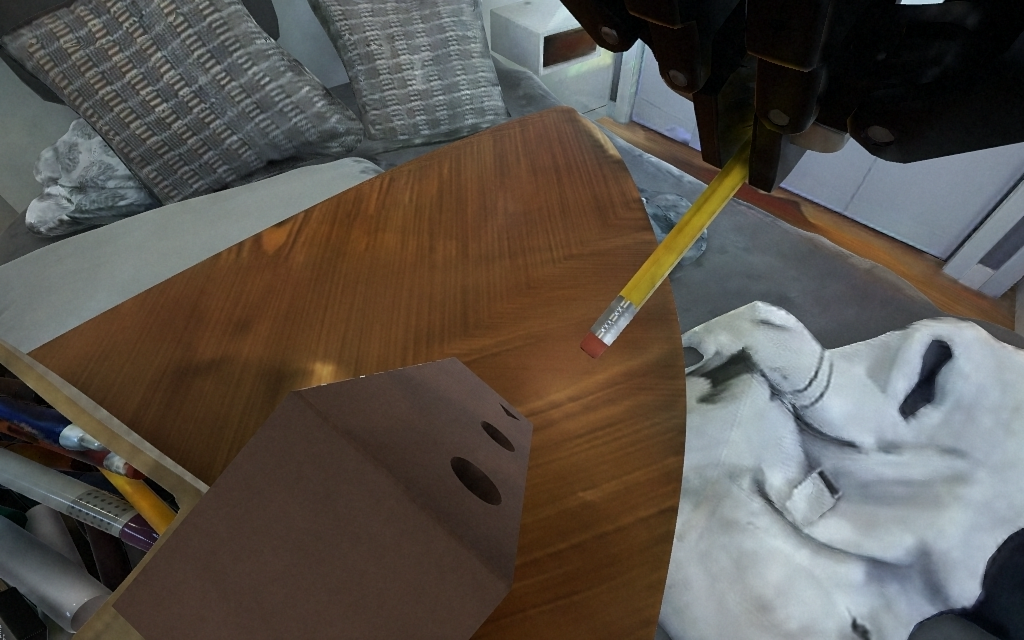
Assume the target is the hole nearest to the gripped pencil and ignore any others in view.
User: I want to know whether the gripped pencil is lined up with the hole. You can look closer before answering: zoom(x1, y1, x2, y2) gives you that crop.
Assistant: zoom(480, 260, 730, 510)
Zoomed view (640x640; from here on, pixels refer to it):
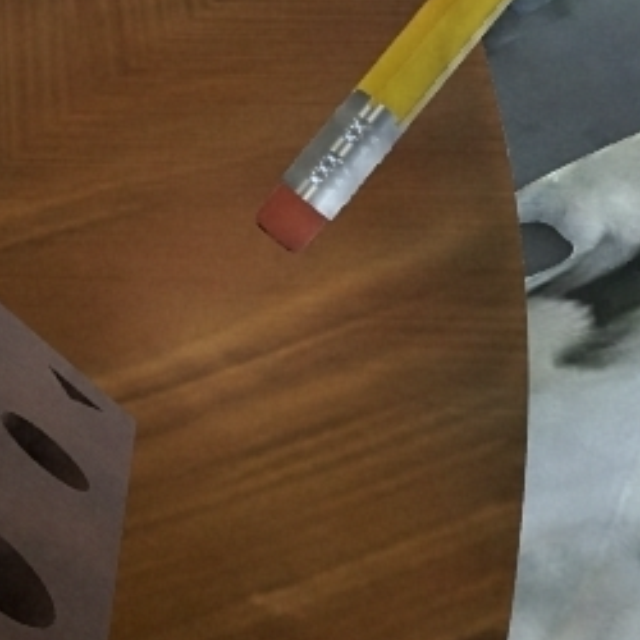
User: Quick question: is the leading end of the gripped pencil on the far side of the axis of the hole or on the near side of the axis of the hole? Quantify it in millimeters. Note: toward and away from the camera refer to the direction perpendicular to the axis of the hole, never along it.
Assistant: far side, 4.8 mm
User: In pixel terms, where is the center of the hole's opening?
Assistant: (45, 450)
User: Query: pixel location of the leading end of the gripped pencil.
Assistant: (272, 239)
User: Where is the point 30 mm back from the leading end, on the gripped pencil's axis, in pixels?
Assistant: (444, 32)
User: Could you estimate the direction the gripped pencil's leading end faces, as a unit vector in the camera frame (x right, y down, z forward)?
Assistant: [-0.63, 0.77, 0.02]
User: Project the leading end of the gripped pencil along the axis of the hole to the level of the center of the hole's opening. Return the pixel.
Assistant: (79, 468)
